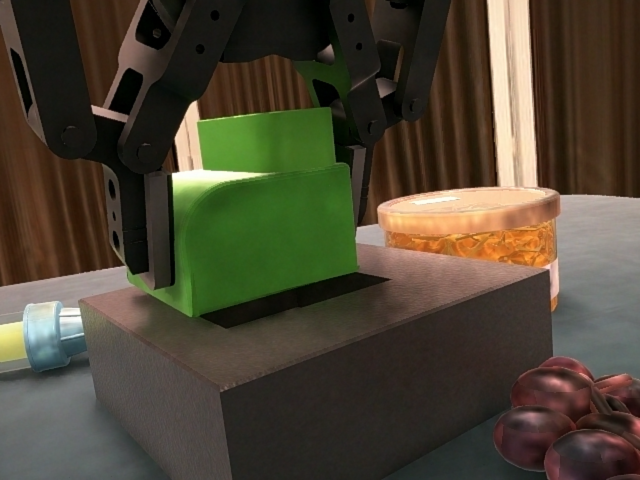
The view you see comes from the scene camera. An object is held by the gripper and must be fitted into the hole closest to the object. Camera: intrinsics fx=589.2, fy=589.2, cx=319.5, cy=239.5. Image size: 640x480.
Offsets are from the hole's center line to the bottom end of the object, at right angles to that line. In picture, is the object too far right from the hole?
No
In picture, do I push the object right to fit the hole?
Yes
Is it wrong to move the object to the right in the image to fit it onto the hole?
No
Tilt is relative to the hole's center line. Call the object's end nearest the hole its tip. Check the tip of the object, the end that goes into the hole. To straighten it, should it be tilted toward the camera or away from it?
Toward the camera
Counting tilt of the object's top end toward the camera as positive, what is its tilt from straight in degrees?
2°
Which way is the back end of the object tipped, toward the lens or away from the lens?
Toward the lens
